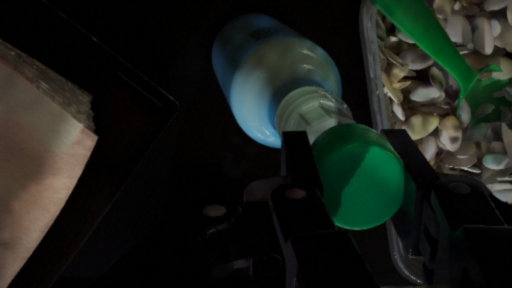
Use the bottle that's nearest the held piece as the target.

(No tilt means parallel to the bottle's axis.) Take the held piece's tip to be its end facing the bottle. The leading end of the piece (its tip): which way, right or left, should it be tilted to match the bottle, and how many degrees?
Left, 7°
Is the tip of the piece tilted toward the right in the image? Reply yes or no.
yes
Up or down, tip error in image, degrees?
Down 2°
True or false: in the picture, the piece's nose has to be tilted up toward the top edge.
True
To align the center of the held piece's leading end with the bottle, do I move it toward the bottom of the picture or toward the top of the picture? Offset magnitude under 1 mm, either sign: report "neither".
up
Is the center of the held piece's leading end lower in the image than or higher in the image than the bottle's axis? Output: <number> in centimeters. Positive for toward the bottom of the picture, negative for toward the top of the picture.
0.14
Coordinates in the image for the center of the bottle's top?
[331, 146]
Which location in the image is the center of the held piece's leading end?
[347, 164]
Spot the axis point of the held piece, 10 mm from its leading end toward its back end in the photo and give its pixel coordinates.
[354, 176]
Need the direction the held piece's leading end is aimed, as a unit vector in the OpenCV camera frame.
[-0.03, -0.29, 0.96]
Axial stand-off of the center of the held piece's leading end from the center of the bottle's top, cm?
1.26 cm
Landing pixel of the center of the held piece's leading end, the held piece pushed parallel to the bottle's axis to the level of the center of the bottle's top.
[335, 149]
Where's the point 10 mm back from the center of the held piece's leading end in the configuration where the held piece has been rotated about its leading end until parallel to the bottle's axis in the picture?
[359, 177]
